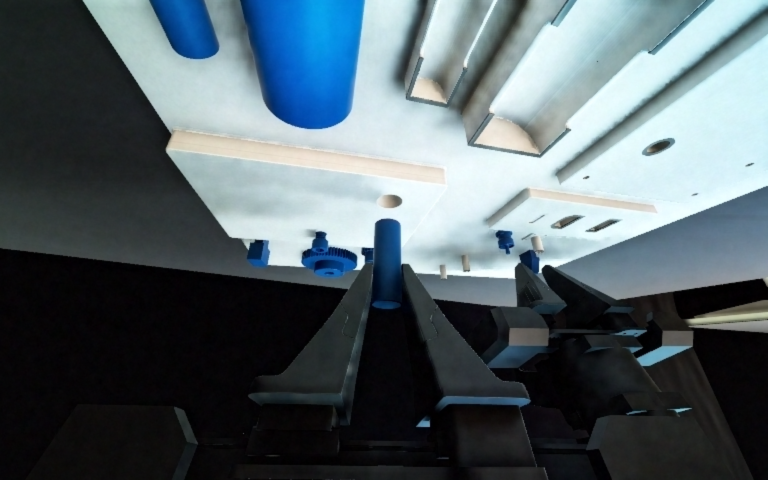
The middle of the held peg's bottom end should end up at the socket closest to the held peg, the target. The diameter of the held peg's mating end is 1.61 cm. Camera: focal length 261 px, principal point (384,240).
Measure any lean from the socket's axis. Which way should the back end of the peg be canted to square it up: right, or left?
It should be canted right.

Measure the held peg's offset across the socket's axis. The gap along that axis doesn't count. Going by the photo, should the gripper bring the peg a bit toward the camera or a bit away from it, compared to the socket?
A bit away from the camera, 4.5 mm.

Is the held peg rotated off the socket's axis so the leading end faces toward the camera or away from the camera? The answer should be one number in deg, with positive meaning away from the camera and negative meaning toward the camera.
5

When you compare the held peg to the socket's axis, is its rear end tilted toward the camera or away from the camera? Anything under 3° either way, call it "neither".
Toward

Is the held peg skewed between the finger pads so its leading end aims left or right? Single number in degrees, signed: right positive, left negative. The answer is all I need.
0

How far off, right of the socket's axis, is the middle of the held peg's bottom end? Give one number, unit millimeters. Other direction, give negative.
-1.5

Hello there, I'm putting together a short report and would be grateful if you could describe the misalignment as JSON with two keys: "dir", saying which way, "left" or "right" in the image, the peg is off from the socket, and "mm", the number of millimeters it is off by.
{"dir": "left", "mm": 1.5}
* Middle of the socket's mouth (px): (389,201)
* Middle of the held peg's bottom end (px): (387,225)
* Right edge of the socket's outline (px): (402,201)
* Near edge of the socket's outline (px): (389,194)
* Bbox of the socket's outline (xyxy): [376, 194, 402, 208]
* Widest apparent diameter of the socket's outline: 25 px
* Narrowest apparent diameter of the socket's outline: 14 px
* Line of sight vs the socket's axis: 58°
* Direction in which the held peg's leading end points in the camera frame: [0.02, -0.87, 0.49]
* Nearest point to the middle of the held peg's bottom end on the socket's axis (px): (390,228)
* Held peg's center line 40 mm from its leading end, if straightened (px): (389,289)
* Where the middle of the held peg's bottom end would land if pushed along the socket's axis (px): (387,198)
